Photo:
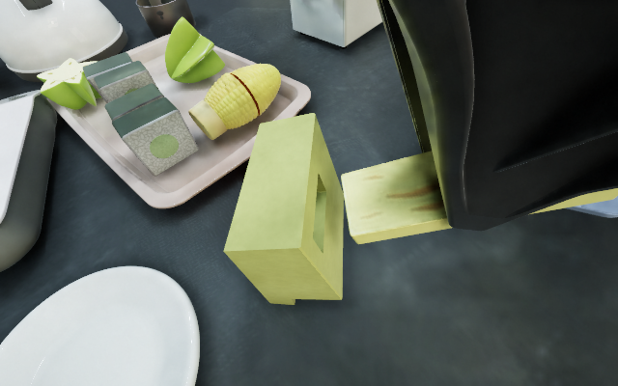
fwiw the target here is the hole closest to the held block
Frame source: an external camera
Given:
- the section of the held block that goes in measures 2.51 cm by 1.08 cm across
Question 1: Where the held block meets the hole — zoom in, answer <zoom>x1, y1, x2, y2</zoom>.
<zoom>300, 140, 490, 330</zoom>
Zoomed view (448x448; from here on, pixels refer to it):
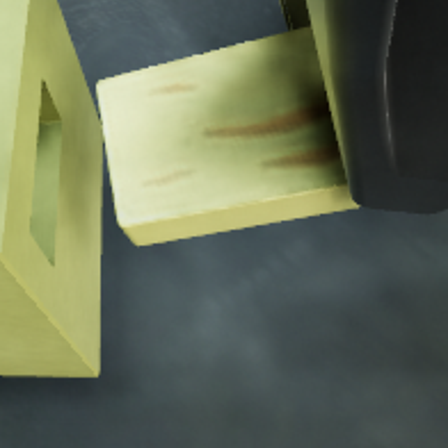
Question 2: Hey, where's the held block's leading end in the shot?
[113, 163]
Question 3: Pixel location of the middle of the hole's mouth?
[47, 169]
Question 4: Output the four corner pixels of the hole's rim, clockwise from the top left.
[42, 76], [62, 121], [53, 268], [29, 232]
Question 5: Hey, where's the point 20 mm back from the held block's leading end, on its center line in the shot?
[243, 134]
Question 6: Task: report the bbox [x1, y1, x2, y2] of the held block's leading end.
[94, 80, 132, 248]
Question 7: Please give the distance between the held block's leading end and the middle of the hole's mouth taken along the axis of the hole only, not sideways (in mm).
9
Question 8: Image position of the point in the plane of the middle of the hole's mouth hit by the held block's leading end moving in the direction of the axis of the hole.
[57, 167]
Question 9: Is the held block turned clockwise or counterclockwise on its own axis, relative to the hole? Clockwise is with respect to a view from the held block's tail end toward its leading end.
counterclockwise
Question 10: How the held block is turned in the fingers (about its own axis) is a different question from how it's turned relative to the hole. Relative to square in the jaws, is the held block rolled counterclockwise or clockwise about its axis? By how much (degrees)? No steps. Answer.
8° counterclockwise
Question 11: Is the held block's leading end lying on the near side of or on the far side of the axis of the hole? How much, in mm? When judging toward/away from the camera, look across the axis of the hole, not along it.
6 mm to the far side
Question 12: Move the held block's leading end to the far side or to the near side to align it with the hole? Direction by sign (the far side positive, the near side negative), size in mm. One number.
-6
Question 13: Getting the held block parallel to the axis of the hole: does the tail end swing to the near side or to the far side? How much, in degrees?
0°
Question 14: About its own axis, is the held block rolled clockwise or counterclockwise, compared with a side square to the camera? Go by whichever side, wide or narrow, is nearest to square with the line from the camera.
clockwise
